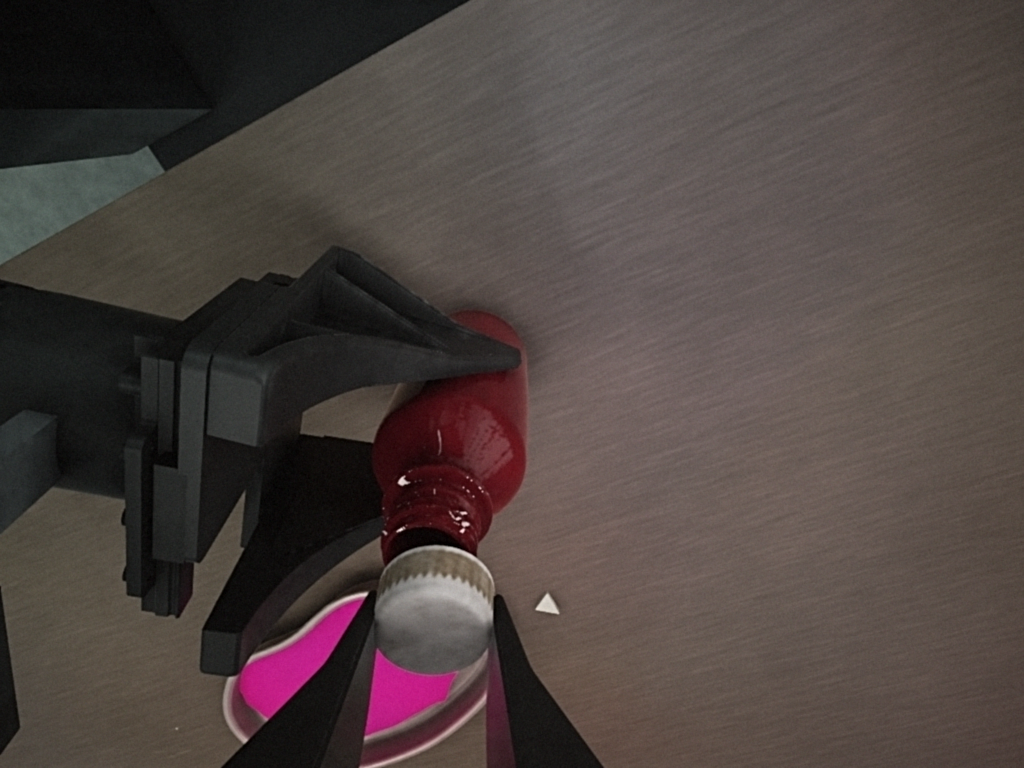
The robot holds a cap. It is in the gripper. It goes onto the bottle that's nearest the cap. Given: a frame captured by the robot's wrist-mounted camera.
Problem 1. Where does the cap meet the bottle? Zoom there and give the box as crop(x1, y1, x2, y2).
crop(320, 480, 550, 710)
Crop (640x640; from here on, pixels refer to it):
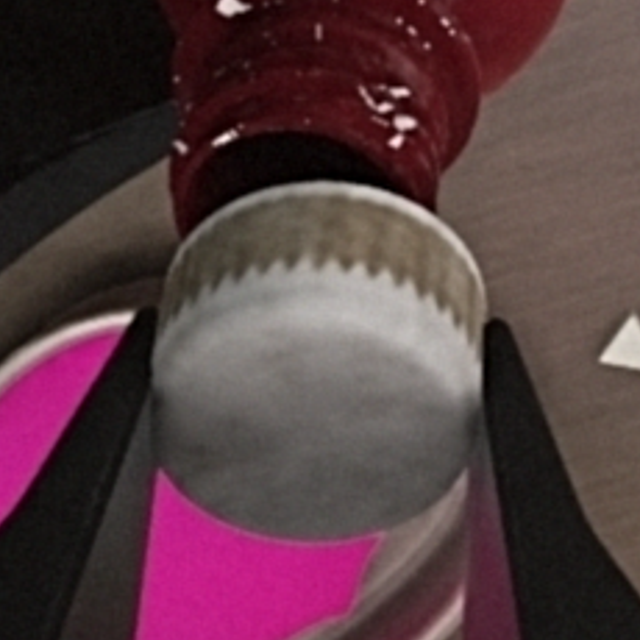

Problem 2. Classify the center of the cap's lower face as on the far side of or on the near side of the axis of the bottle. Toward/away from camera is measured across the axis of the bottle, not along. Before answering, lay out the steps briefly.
Leading end at (326, 305), bottle at (295, 219)
Gap along the axis ≈ 6.4 mm
Pushed straight on, it lands at (335, 256)
Its miss has a component of 29.6 px to the far side
Scale that way ≈ 7.79 px/mm
Offset = 29.6 / 7.79 = 3.8 mm
Answer: Far side

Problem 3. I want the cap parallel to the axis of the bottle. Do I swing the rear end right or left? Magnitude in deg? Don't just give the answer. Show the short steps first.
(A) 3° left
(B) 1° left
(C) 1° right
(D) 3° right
Leading end at (326, 305)
10 mm back along its center line: (316, 388)
If it were straight, that would be at (309, 388)
The difference has a component of 6.6 px right
At about 11.2 px/mm, that's 6.6 / 11.2 = 0.6 mm
Its rear end leans asin(0.6 / 10) = 3° that way, so its leading end points left
Answer: A

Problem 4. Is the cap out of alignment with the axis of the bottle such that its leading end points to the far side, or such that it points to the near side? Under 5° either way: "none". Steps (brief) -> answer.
Leading end at (326, 305)
10 mm back along its center line: (316, 388)
If it were straight, that would be at (309, 388)
The difference has a component of 1.5 px to the near side
At about 8.11 px/mm, that's 1.5 / 8.11 = 0.2 mm
Its rear end leans asin(0.2 / 10) = 1° that way, so its leading end points to the far side
Answer: none

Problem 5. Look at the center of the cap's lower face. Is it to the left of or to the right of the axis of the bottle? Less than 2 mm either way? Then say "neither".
Right

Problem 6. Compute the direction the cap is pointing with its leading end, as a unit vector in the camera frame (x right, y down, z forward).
[-0.03, -0.42, 0.91]

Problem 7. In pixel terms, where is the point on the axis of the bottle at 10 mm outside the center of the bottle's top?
(277, 295)
